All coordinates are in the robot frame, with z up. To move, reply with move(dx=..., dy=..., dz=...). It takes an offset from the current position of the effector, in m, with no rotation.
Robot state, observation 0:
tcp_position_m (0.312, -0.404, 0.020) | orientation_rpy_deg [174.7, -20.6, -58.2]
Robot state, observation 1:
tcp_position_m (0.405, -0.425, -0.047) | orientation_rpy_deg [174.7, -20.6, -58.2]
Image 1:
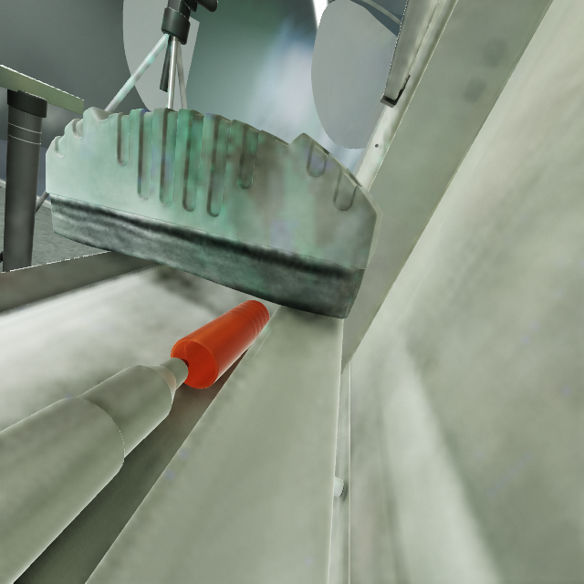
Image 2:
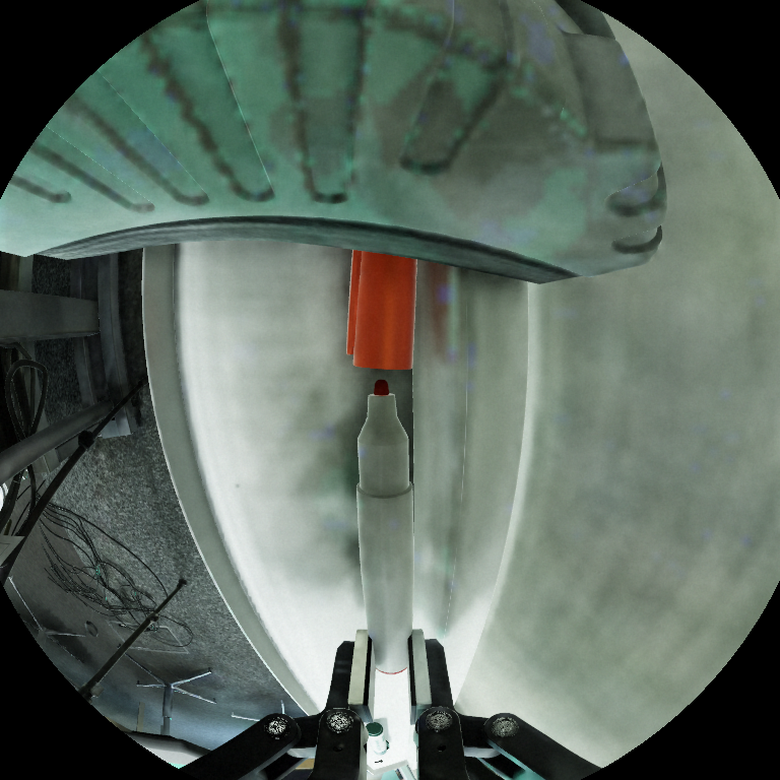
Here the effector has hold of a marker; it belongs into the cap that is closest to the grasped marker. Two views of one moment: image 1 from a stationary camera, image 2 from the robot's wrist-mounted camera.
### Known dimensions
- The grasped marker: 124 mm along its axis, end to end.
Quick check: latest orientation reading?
[174.7, -20.6, -58.2]
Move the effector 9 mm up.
move(dx=0.000, dy=0.000, dz=0.009)
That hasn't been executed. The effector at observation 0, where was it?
(0.312, -0.404, 0.020)
